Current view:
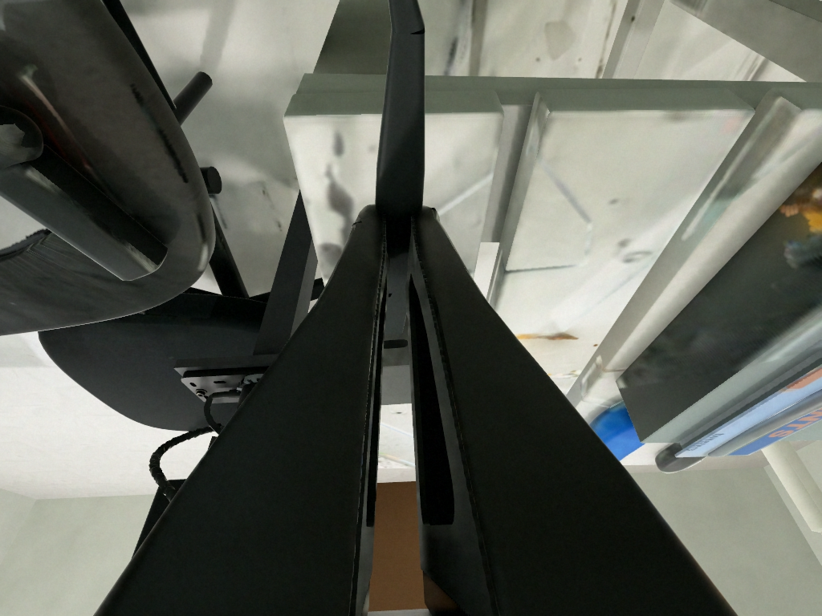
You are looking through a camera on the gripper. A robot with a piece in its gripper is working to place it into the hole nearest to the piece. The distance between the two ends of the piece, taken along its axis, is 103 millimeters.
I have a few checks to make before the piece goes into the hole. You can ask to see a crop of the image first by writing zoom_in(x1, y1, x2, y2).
zoom_in(330, 260, 470, 400)
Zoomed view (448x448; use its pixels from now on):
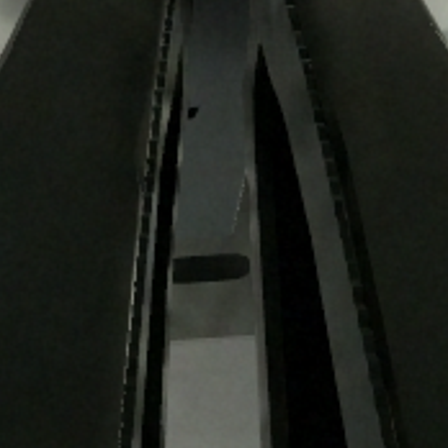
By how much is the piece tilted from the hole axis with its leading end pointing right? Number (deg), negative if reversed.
-6
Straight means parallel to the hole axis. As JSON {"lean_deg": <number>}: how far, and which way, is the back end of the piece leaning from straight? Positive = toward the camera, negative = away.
{"lean_deg": 11}
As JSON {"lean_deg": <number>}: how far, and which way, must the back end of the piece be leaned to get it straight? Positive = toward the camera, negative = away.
{"lean_deg": -11}
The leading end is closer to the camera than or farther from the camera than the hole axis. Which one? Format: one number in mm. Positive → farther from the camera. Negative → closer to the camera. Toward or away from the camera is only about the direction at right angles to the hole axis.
-0.2
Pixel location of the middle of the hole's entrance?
[204, 268]
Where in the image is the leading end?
[199, 229]
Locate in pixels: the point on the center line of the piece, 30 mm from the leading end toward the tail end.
[205, 65]
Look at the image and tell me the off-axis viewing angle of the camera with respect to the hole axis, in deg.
35°
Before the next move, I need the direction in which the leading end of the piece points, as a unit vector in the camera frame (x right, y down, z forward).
[-0.06, 0.51, 0.86]
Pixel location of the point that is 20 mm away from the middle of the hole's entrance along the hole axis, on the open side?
[181, 151]
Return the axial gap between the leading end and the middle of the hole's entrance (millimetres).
7.4 mm
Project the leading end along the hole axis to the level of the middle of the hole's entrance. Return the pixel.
[206, 269]
